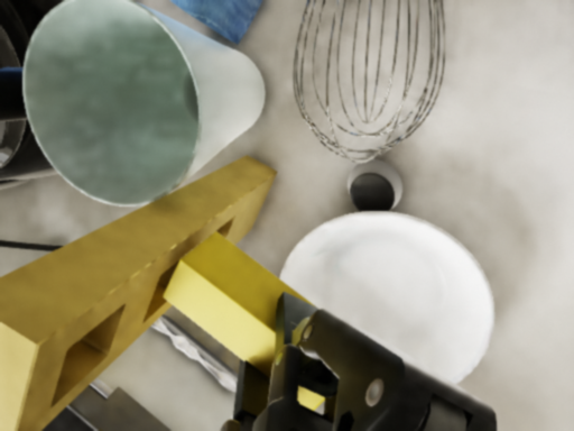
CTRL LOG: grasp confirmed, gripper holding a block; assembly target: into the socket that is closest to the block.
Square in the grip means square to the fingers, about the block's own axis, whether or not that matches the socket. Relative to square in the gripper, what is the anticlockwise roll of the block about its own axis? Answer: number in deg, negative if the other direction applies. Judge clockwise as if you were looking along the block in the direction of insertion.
+14

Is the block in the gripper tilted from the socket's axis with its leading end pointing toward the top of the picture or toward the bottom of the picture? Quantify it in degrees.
Up, 7 degrees

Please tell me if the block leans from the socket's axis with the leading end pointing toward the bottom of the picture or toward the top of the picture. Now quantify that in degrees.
Up, 7 degrees

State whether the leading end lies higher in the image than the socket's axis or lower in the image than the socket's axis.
Higher

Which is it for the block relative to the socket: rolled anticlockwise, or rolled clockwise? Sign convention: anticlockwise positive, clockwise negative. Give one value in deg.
+9

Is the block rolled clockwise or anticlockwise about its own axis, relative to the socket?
Anticlockwise
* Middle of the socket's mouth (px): (168, 285)
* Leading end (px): (189, 262)
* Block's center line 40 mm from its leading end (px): (259, 316)
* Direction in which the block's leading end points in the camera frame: [-0.80, -0.59, 0.11]
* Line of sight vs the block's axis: 77 degrees
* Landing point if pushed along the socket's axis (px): (182, 259)
